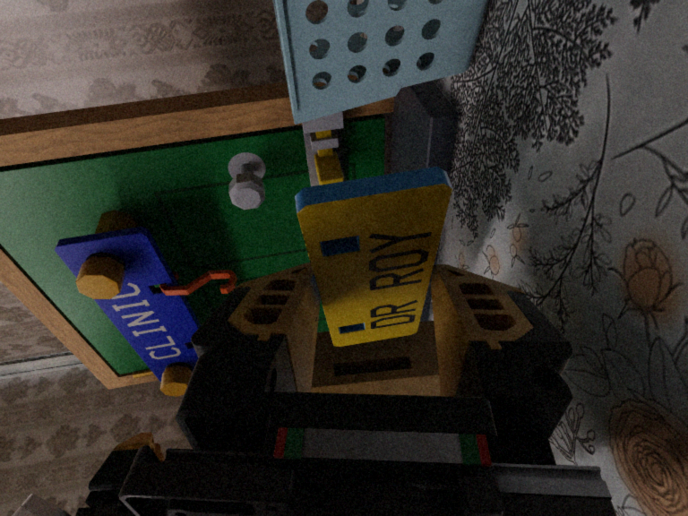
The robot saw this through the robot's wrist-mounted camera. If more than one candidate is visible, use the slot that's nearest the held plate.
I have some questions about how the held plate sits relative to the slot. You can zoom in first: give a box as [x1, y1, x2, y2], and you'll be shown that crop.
[130, 50, 520, 440]
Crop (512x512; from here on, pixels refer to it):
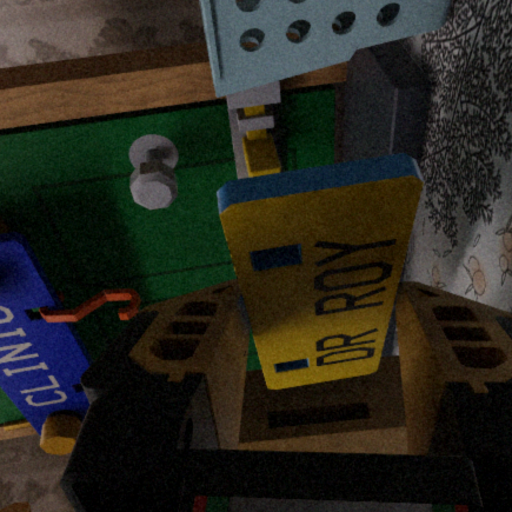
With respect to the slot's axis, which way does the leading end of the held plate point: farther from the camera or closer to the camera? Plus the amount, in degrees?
12° farther
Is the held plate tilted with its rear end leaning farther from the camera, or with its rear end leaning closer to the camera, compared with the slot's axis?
Closer
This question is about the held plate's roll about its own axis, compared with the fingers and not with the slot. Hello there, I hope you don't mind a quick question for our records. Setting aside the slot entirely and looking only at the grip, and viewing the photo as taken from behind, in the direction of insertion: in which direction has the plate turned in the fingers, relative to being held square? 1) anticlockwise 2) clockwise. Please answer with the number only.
1
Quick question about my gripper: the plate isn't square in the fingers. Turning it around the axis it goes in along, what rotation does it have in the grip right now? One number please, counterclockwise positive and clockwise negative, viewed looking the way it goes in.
11°
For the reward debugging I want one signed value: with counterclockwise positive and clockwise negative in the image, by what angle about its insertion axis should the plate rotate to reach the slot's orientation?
-3°
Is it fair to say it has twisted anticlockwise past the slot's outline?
Yes
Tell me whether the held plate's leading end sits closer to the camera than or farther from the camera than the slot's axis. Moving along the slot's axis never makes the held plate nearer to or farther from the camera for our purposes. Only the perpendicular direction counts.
Farther
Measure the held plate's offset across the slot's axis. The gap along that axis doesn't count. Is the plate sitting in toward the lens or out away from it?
out
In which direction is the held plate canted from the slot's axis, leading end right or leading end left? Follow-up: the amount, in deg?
0°
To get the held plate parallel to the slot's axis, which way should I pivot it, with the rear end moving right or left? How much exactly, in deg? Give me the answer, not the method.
0°
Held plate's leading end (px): (321, 374)
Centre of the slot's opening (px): (318, 415)
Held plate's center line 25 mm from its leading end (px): (321, 351)
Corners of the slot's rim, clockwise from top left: (266, 412), (367, 402), (370, 418), (267, 428)
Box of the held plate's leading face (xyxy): [269, 357, 373, 390]
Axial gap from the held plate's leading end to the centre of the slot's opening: 32 mm
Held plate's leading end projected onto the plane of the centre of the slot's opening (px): (321, 410)
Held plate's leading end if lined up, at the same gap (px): (317, 378)
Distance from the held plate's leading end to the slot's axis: 3 mm
